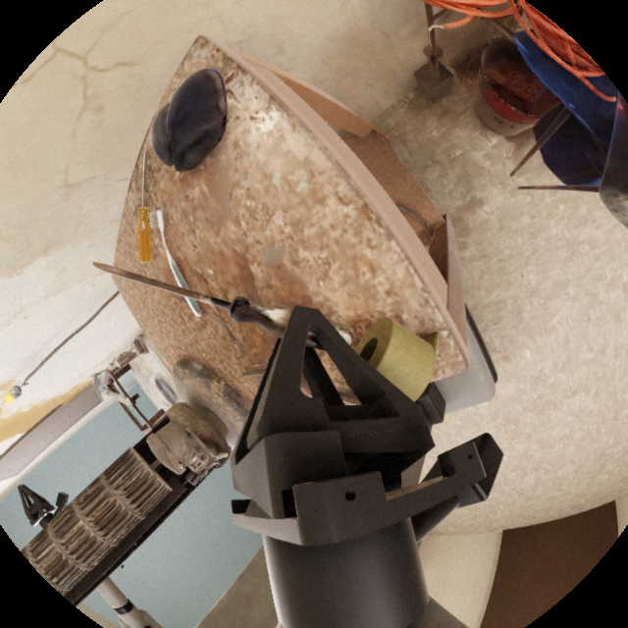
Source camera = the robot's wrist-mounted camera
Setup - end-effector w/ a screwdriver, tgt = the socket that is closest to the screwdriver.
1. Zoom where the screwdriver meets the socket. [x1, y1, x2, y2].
[270, 200, 470, 400]
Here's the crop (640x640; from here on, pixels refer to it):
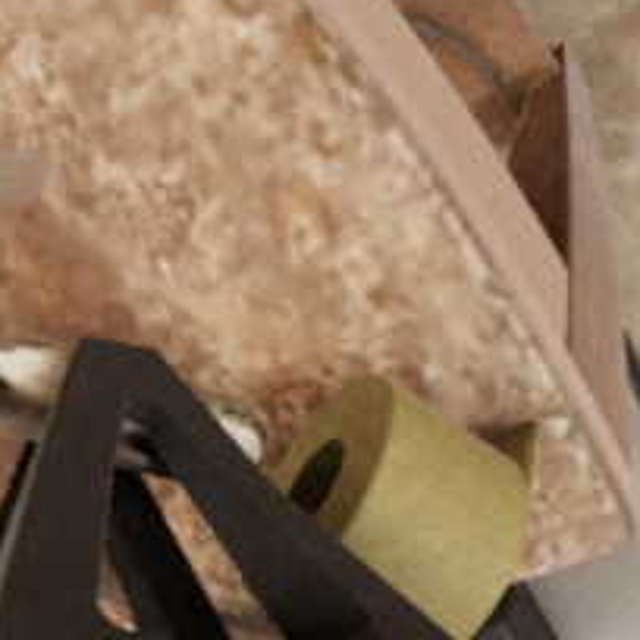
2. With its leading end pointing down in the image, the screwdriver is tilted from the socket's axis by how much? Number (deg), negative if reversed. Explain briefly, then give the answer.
Leading end at [254, 451]
30 mm back along its center line: [98, 407]
If it were straight, that would be at [111, 368]
The difference has a component of 39.4 px down in the image
At about 5.75 px/mm, that's 39.4 / 5.75 = 6.9 mm
Its back end leans asin(6.9 / 30) = 13° that way, so its leading end points up in the image
=> -13
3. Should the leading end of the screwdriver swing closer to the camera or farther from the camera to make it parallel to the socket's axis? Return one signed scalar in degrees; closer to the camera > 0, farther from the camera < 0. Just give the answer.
8
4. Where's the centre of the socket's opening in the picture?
[311, 485]
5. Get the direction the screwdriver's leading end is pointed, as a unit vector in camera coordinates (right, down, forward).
[0.93, 0.28, 0.25]
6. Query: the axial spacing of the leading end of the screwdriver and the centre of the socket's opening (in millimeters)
11.4 mm
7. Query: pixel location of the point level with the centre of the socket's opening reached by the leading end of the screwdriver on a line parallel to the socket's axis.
[304, 480]
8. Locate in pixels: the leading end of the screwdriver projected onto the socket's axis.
[259, 455]
